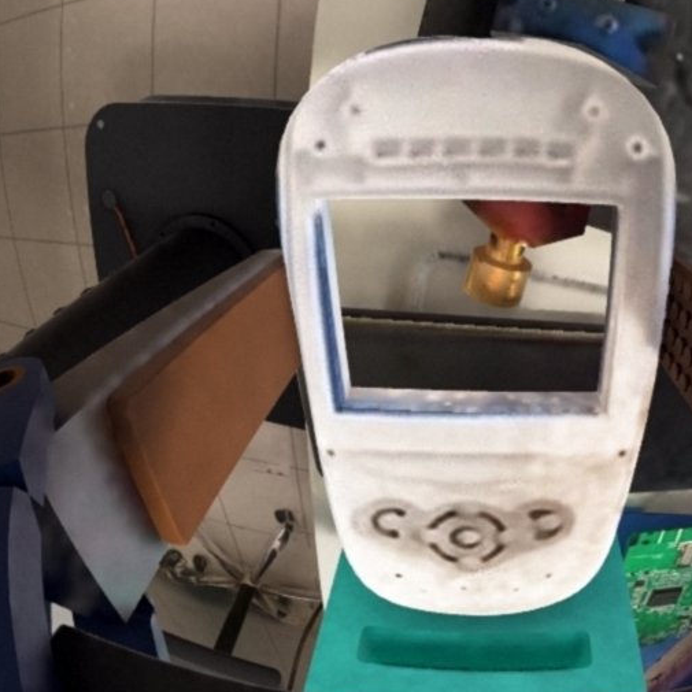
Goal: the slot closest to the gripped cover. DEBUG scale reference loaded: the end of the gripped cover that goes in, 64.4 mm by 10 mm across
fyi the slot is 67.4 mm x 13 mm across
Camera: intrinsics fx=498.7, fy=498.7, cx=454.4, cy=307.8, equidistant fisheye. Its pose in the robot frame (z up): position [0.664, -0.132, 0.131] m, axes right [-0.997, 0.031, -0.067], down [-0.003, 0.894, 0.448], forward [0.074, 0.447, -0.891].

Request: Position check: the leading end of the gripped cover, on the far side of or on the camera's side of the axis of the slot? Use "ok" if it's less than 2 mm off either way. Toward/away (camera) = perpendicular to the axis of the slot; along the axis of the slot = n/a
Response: Far side
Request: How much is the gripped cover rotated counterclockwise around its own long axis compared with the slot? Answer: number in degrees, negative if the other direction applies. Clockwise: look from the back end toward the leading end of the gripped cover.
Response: 2
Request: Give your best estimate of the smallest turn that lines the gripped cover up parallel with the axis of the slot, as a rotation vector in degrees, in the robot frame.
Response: [-7, 0, 0]
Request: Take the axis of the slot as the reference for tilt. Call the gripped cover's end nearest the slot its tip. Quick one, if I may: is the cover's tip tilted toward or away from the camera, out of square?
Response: Toward
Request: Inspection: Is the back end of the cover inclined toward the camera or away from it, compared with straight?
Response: The back end is inclined 7° away from the camera.
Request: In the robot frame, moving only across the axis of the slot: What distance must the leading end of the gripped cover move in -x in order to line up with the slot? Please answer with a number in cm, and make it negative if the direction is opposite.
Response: -0.03
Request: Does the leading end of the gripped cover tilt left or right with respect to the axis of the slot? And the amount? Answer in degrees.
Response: 1° left
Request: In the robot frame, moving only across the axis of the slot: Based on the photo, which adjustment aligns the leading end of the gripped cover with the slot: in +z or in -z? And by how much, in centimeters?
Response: 0.74 cm +z
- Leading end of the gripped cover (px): (476, 603)
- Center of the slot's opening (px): (474, 651)
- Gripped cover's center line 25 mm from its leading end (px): (478, 543)
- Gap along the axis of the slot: 1.71 cm
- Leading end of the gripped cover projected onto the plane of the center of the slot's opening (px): (476, 630)
